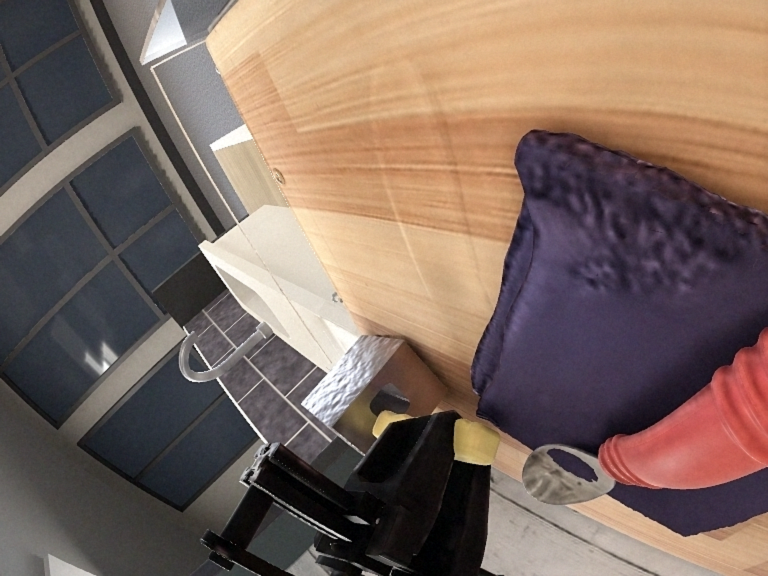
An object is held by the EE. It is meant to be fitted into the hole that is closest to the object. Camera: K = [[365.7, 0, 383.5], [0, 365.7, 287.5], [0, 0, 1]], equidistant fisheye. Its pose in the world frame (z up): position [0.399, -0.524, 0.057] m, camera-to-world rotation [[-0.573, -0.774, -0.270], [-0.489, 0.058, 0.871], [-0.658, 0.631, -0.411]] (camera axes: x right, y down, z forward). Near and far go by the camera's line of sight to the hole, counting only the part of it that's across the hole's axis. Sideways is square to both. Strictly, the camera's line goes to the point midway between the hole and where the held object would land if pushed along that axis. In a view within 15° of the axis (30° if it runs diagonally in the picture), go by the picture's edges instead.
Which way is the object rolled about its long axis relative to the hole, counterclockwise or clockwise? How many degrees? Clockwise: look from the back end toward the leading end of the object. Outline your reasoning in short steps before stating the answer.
Across its leading end, its midline runs from (382, 439) to (391, 414)
Matched to the hole, that would run from (379, 438) to (394, 416)
So it's rolled about 15° counterclockwise
So: counterclockwise, 15°

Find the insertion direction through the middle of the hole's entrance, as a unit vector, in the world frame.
[0.00, 1.00, 0.00]

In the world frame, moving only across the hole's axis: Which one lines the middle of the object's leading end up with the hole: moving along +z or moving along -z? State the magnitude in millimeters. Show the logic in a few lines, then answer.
Move down in the image ≈ -8.8 mm, along [-0.32, 0.00, 0.95]
Move farther from the camera ≈ -1.1 mm, along [-0.95, 0.00, -0.32]
z: -8.8 × 0.95 + -1.1 × -0.32 = -8.0 mm
So: -z, 8.0 mm

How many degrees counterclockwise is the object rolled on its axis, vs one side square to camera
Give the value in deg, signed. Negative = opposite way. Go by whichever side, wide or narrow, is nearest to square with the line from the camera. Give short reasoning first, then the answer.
Across its leading end, its midline runs from (382, 439) to (391, 414)
Square to the camera, that would run from (383, 440) to (389, 414)
So it's rolled about 10° clockwise
So: -10

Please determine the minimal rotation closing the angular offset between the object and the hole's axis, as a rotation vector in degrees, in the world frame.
[-8, 0, -4]

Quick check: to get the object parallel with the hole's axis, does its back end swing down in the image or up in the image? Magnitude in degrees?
down, 9°

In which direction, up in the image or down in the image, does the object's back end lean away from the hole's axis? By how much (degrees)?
up, 9°

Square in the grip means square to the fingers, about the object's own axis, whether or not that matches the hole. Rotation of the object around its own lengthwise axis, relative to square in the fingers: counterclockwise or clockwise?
counterclockwise
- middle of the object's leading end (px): (386, 427)
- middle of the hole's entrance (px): (390, 405)
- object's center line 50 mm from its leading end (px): (477, 442)
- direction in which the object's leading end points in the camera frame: [-0.54, 0.20, 0.82]
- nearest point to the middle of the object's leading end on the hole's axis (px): (394, 407)
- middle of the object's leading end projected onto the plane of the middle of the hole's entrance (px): (382, 425)
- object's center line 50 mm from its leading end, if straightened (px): (469, 468)
